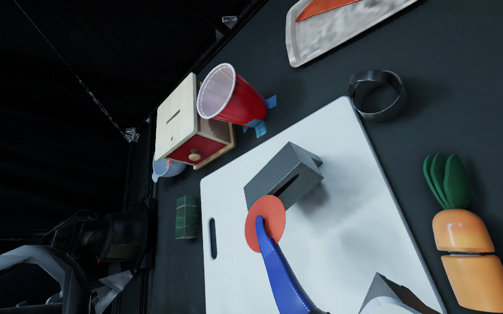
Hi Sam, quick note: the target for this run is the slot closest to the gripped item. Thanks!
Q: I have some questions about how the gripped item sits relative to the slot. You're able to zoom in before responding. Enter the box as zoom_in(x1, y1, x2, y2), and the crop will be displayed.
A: zoom_in(130, 64, 380, 314)
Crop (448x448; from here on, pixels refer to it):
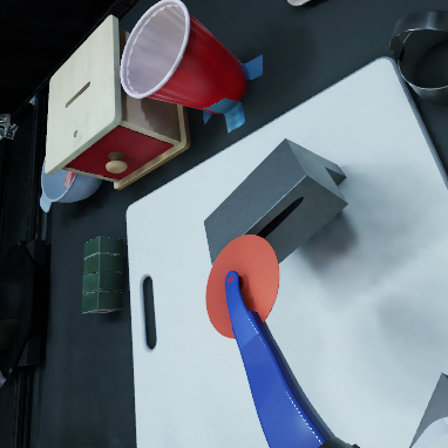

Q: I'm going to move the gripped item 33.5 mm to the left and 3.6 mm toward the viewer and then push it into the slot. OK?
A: No. That move goes the wrong way. Swing the gripped item's rear end 11° to the left, pivoting on its leading end. Shift the gripped item 33.5 mm to the right and 3.6 mm toward the viewer. Then push it straight in.

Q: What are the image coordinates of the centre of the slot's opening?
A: (269, 228)

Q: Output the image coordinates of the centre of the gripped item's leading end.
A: (222, 250)

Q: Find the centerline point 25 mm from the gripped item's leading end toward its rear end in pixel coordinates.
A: (236, 277)

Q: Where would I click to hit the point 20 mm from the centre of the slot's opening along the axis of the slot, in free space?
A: (277, 251)

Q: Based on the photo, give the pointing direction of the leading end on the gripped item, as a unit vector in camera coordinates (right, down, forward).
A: [-0.34, -0.49, 0.80]

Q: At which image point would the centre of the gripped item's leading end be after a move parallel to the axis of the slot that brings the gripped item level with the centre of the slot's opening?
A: (221, 246)
